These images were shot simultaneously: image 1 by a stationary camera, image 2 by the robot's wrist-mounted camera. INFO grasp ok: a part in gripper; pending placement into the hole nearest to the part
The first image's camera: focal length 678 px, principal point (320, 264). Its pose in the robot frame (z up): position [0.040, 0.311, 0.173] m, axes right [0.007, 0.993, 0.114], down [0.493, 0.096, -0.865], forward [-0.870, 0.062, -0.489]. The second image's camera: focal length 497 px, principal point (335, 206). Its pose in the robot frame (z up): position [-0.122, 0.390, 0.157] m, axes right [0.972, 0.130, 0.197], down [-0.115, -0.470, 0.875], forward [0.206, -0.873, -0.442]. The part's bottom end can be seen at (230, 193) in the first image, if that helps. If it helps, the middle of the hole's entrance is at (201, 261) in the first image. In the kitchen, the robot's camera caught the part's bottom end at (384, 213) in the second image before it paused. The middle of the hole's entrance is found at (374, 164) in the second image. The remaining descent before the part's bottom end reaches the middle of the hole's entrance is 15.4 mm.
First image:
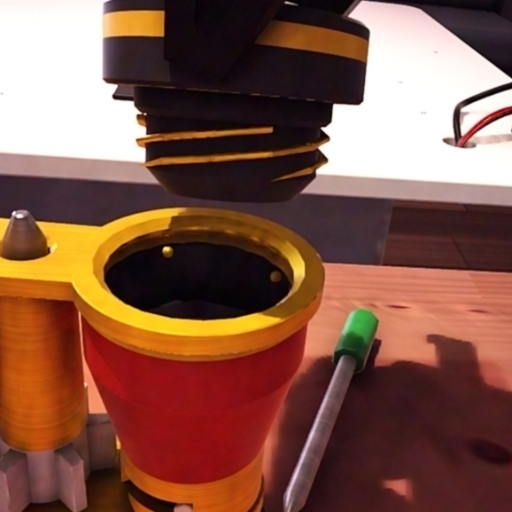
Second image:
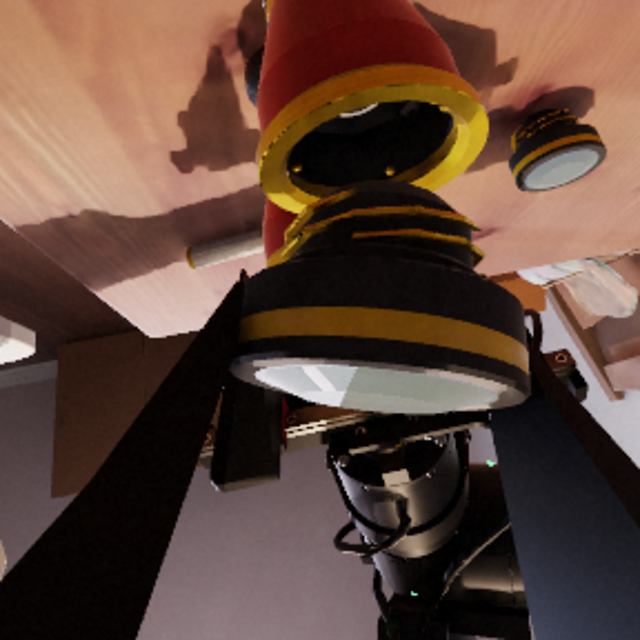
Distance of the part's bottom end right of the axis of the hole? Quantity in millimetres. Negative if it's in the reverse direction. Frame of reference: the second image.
-0.9
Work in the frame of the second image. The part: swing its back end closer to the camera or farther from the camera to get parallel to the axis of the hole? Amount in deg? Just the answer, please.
4° farther
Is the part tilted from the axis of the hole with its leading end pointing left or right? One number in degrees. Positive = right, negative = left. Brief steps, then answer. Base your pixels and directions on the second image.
Leading end at (384, 213)
30 mm back along its center line: (375, 360)
If it were straight, that would be at (423, 358)
The difference has a component of 46.8 px left
At about 5.5 px/mm, that's 46.8 / 5.5 = 8.5 mm
Its back end leans asin(8.5 / 30) = 16° that way, so its leading end points right
Answer: 16
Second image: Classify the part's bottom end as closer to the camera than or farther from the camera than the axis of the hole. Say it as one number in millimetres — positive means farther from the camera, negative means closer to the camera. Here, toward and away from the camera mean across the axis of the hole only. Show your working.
The second image: leading end at (384, 213), hole at (374, 164)
The first image: leading end at (230, 193), hole at (201, 261)
Let g be the gap along the axis, d the offset away from the second image's camera, and s the offset to the right in the second image
s ≈ -0.9 mm
In the second image it looks 10.4 mm out along the axis: 0.87 g + 0.5 d = 10.4
In the first image it looks 5.6 mm across the axis (right is positive): -0.98 d + 0.21 s = 5.6
Solving: g = 15.3 mm, d = -5.9 mm
Answer: -5.9
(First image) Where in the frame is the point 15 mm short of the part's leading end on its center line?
(234, 120)
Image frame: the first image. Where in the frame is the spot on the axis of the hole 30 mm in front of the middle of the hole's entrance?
(205, 127)
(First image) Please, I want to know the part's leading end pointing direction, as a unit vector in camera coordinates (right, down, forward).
[-0.08, 0.97, 0.22]
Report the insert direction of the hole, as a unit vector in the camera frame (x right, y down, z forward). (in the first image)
[-0.11, 0.86, 0.49]
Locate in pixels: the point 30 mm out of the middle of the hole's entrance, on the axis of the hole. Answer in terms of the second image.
(408, 285)
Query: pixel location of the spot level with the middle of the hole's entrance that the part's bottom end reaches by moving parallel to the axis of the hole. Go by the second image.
(367, 152)
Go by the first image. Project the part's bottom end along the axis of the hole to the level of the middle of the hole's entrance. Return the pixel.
(227, 257)
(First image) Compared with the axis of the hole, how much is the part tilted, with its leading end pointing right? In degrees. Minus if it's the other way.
0
